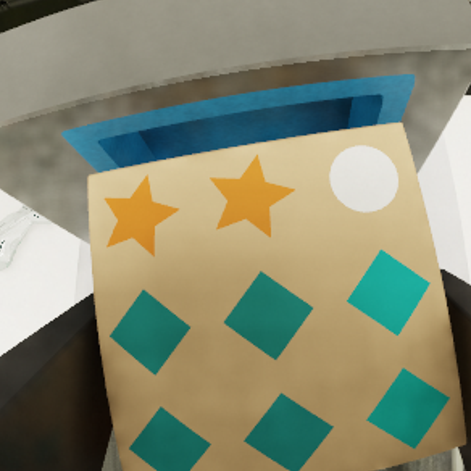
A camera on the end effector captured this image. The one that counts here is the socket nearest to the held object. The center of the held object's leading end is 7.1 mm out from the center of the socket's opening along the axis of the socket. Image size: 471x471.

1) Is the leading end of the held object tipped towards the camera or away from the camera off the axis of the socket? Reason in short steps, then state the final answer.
If it were straight, the held object would be seen about 67° from end-on
It's seen about 72° from end-on
Its tail end leans 72 - 67 = 5° away from the camera, so its leading end points towards the camera
Answer: towards

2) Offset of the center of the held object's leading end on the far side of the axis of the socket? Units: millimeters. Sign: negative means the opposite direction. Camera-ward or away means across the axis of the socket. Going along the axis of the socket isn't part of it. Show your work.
Leading end at [254, 190], socket at [252, 176]
Gap along the axis ≈ 7.1 mm
Pushed straight in, it lands at [250, 164]
Its miss has a component of 12.6 px towards the camera
Scale that way ≈ 1.73 px/mm
Offset = 12.6 / 1.73 = 7.3 mm
Answer: -7.3

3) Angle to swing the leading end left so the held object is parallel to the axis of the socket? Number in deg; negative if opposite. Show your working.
Leading end at [254, 190]
50 mm back along its center line: [288, 404]
If it were straight, that would be at [284, 409]
The difference has a component of 4.3 px right
At about 4.62 px/mm, that's 4.3 / 4.62 = 0.9 mm
Its tail end leans asin(0.9 / 50) = 1° that way, so its leading end points left
Answer: -1

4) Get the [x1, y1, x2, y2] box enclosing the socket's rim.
[94, 92, 387, 228]

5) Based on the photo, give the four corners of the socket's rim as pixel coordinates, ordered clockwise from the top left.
[94, 140], [387, 92], [352, 200], [174, 228]

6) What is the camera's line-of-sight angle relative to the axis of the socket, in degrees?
65°

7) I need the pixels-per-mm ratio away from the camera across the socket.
1.6

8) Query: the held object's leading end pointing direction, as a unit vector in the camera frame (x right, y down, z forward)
[-0.16, -0.95, 0.26]

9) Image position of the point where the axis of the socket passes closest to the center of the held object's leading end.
[256, 202]

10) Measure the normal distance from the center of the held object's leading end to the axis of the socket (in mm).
7.3 mm

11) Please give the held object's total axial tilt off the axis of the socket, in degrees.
5°
